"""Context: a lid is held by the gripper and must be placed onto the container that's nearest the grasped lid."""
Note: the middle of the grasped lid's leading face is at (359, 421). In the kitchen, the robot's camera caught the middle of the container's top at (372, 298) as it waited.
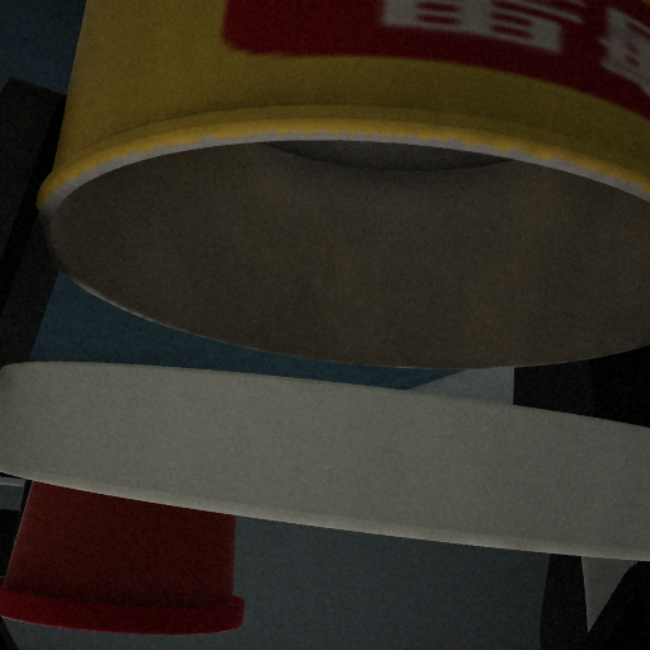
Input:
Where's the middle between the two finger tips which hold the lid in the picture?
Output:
(386, 171)

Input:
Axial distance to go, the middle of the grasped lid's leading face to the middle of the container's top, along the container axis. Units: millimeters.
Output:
13 mm

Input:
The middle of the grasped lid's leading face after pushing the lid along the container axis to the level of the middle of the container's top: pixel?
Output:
(369, 310)

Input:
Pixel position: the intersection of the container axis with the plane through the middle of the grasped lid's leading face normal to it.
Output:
(363, 415)

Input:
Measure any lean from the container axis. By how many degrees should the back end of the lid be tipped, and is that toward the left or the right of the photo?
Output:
2°, toward the right.

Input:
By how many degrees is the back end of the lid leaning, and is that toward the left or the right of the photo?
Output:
2°, toward the left.

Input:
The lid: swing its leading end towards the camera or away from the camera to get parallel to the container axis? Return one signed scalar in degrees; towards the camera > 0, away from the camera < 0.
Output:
-5

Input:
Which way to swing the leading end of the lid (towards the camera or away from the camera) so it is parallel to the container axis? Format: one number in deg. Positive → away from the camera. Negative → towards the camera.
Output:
5

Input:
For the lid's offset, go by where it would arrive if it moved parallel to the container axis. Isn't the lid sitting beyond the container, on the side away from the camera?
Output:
Yes

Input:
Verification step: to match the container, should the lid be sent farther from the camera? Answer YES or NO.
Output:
NO

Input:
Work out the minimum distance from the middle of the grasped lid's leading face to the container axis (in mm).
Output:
5
